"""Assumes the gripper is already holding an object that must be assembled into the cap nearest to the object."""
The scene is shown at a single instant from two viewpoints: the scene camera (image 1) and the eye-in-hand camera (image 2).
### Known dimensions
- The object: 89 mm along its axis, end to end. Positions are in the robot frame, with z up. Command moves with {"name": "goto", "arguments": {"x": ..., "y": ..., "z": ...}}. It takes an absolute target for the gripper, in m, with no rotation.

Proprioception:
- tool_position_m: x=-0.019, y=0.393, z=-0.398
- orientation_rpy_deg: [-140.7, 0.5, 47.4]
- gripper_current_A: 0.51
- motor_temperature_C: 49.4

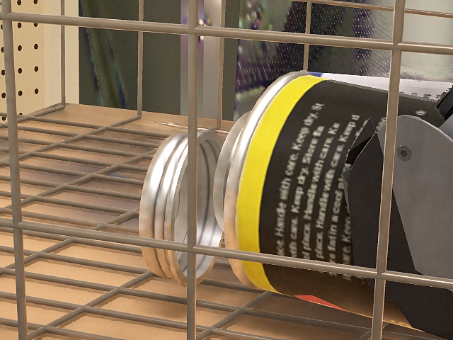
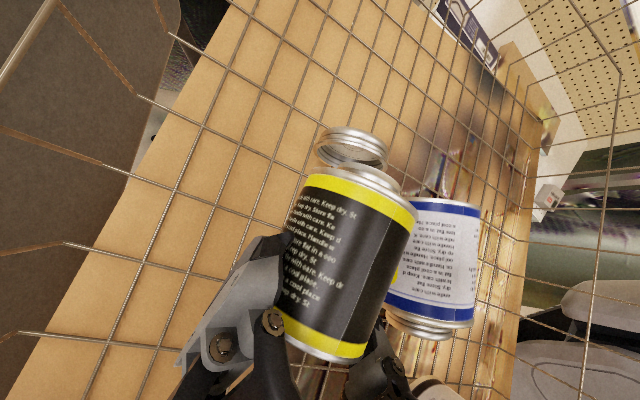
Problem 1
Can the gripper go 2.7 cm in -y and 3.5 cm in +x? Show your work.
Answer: Now at x=-0.019, y=0.393, z=-0.398
Move by x=0.035, y=-0.027, z=0.000
x: -0.019 + 0.035 = 0.016
y: 0.393 - 0.027 = 0.366
z: -0.398 + 0.000 = -0.398
Final answer: {"name": "goto", "arguments": {"x": 0.016, "y": 0.366, "z": -0.398}}
